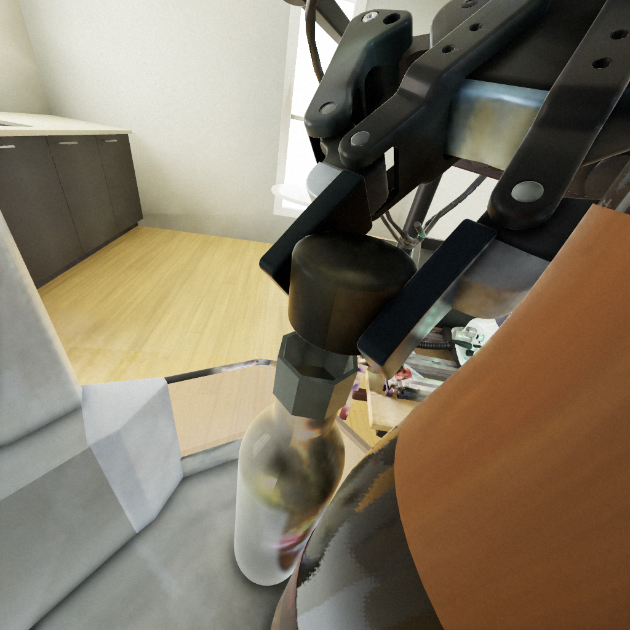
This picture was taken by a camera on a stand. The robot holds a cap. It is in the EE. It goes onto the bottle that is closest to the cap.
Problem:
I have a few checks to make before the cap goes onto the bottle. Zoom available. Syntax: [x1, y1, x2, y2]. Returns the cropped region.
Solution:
[250, 200, 450, 400]
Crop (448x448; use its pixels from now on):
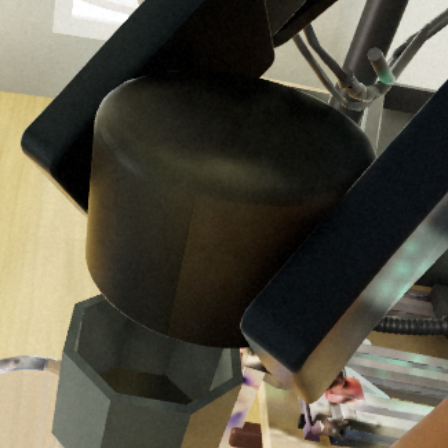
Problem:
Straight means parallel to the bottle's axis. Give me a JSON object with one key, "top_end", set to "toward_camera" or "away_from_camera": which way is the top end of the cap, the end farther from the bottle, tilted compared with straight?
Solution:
{"top_end": "toward_camera"}
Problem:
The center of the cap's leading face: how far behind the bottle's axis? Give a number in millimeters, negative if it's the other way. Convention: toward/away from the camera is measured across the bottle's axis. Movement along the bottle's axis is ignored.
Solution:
3.2
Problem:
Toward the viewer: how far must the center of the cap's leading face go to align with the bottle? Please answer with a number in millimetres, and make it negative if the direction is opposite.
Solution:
3.2
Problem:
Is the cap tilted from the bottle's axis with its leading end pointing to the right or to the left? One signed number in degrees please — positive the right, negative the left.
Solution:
2
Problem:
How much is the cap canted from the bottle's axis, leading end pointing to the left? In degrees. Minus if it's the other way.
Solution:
-2
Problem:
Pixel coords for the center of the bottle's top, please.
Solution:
(154, 340)
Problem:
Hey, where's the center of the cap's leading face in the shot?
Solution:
(205, 262)
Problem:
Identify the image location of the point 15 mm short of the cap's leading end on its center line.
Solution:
(230, 161)
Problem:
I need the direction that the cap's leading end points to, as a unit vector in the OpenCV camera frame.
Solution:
[-0.13, 0.77, 0.63]
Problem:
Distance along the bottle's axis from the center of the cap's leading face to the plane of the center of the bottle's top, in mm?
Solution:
12.3 mm
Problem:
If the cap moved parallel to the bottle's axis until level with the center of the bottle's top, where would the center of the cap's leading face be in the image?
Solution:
(185, 333)
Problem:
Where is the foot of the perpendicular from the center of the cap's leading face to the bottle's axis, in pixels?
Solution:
(172, 268)
